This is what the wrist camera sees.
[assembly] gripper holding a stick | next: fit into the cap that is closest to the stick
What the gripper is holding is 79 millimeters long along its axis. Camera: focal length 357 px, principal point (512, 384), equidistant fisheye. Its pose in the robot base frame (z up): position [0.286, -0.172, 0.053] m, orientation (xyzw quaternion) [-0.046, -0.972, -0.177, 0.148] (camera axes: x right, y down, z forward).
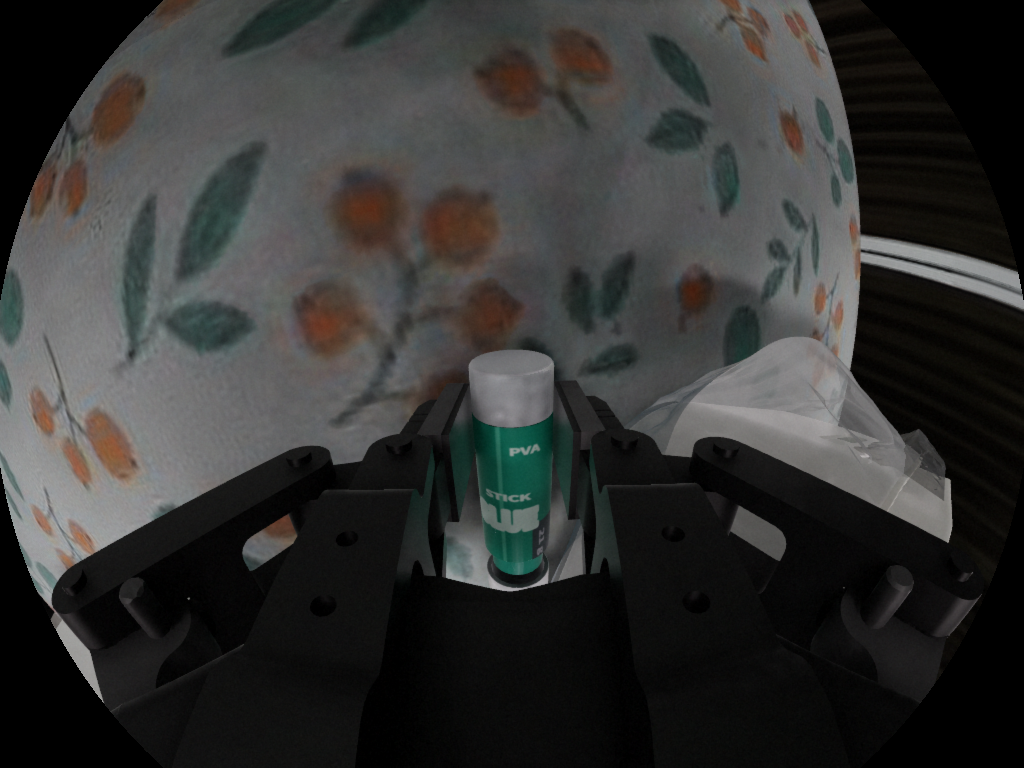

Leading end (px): (517, 556)
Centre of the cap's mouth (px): (517, 564)
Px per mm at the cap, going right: 2.6
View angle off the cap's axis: 40°
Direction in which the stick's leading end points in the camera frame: [0.03, 0.93, 0.37]
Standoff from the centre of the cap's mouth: 2.6 mm
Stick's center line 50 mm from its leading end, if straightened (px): (513, 449)
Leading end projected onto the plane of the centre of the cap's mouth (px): (517, 560)

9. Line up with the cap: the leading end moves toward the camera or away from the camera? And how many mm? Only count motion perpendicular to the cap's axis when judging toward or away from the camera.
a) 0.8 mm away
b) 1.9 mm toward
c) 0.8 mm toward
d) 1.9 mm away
b

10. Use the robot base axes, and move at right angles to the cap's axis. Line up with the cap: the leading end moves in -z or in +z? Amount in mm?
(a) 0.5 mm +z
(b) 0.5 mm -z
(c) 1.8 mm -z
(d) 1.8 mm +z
d

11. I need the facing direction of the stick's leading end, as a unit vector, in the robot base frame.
[0.00, 1.00, -0.01]

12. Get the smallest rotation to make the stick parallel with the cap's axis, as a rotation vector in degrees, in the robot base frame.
[1, 0, 0]

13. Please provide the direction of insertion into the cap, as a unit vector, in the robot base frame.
[0.00, 1.00, 0.00]
